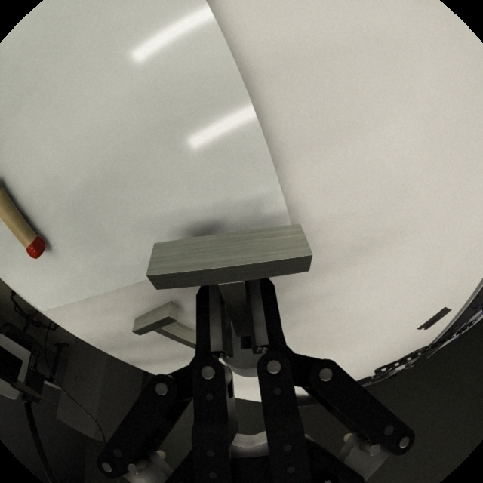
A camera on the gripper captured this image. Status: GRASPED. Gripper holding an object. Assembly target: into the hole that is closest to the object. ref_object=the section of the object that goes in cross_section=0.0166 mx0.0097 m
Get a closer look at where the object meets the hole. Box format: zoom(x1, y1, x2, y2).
zoom(160, 240, 280, 360)
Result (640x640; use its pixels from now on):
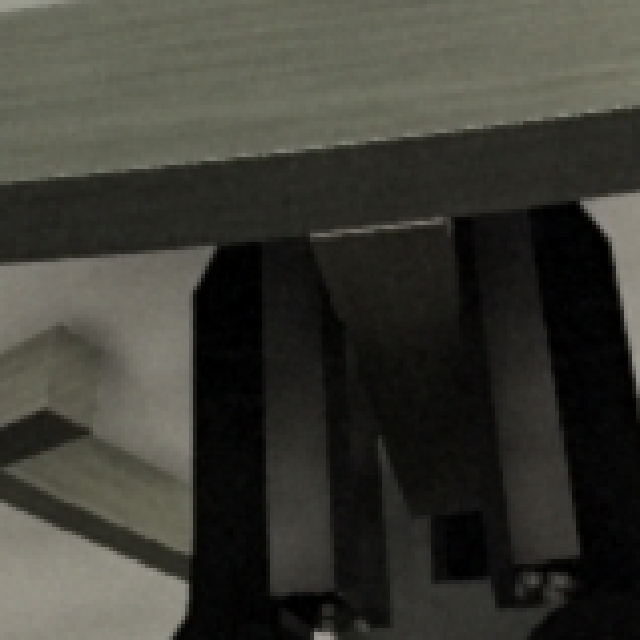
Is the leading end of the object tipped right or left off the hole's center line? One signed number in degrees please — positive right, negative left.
-1
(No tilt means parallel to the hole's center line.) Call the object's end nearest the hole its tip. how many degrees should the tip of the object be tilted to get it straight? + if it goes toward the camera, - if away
+4°
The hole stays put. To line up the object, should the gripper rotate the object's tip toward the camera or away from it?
Rotate the tip 4° toward the camera.
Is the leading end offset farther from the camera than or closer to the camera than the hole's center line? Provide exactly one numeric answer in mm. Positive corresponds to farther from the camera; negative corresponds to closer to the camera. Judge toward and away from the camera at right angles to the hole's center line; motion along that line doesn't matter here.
-0.6
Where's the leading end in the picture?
(447, 450)
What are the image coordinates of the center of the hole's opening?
(470, 517)
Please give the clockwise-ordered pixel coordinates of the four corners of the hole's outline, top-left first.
(426, 463), (506, 454), (517, 574), (432, 582)
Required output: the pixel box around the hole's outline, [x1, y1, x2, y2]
[426, 454, 517, 582]
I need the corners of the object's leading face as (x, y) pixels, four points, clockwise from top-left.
(401, 392), (481, 382), (496, 510), (411, 520)
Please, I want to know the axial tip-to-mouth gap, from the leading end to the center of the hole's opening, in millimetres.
22.2 mm
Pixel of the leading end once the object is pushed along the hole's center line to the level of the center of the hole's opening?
(468, 522)
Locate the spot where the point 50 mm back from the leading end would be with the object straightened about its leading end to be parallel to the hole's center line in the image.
(370, 178)
